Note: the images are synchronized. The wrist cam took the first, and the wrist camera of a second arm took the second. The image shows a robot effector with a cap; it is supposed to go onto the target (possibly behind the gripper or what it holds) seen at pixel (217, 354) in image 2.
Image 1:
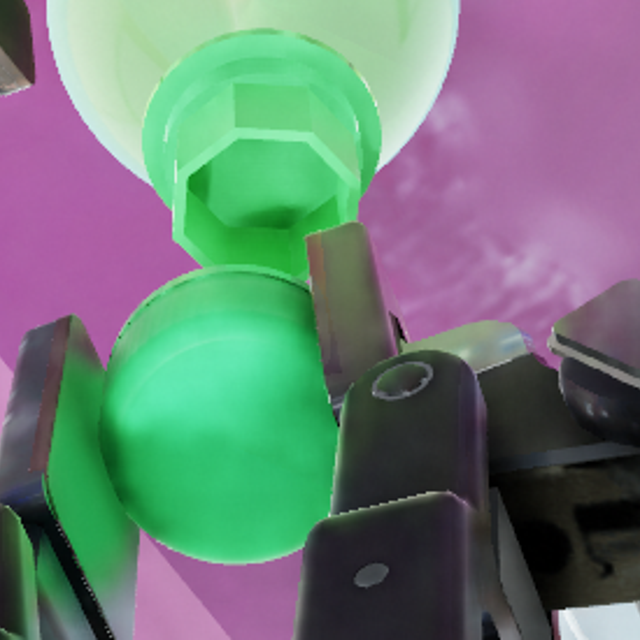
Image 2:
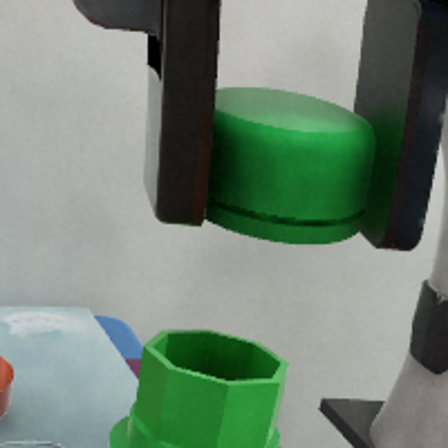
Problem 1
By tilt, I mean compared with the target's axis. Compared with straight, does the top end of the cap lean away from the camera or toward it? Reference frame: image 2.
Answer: toward
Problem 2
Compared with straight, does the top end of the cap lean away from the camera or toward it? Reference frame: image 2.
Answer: toward
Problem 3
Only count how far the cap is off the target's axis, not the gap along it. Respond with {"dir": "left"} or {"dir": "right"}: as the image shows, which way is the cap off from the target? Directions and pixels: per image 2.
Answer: {"dir": "right"}
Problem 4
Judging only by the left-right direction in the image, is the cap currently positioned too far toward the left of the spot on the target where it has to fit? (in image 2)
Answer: No
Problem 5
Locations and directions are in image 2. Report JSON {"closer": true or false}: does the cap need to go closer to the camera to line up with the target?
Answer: {"closer": true}
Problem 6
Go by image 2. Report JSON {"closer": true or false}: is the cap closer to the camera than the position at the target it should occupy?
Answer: {"closer": false}
